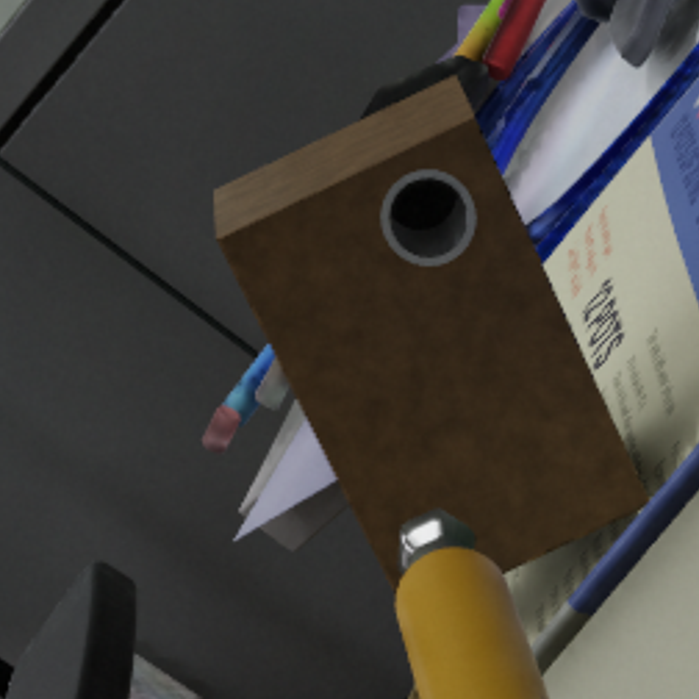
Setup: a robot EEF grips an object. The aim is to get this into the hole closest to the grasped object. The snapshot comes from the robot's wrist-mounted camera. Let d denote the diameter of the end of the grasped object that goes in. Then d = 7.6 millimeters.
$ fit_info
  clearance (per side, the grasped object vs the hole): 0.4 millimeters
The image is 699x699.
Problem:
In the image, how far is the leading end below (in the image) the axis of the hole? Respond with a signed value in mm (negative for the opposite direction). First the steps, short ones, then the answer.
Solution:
Leading end at (432, 540), hole at (428, 218)
Gap along the axis ≈ 143.2 mm
Pushed straight in, it lands at (341, 162)
Its miss has a component of 58.2 px up in the image
Scale that way ≈ 9.44 px/mm
Offset = 58.2 / 9.44 = 6.2 mm
Answer: -6.2

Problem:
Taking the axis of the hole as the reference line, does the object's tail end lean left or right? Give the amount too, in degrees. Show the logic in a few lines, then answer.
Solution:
Leading end at (432, 540)
20 mm back along its center line: (467, 647)
If it were straight, that would be at (454, 629)
The difference has a component of 12.5 px right
At about 15.62 px/mm, that's 12.5 / 15.62 = 0.8 mm
Its tail end leans asin(0.8 / 20) = 2° that way, so its leading end points left
Answer: right, 2°

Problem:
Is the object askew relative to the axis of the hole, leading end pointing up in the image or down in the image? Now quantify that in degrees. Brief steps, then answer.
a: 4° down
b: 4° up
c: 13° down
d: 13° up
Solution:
Leading end at (432, 540)
20 mm back along its center line: (467, 647)
If it were straight, that would be at (454, 629)
The difference has a component of 19.0 px down in the image
At about 15.0 px/mm, that's 19.0 / 15.0 = 1.3 mm
Its tail end leans asin(1.3 / 20) = 4° that way, so its leading end points up in the image
Answer: b
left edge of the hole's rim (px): (389, 219)
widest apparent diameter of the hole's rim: 80 px
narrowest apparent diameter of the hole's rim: 77 px
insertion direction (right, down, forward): [-0.14, -0.43, 0.89]
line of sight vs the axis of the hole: 12°
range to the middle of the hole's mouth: 37.6 cm
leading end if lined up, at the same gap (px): (565, 620)
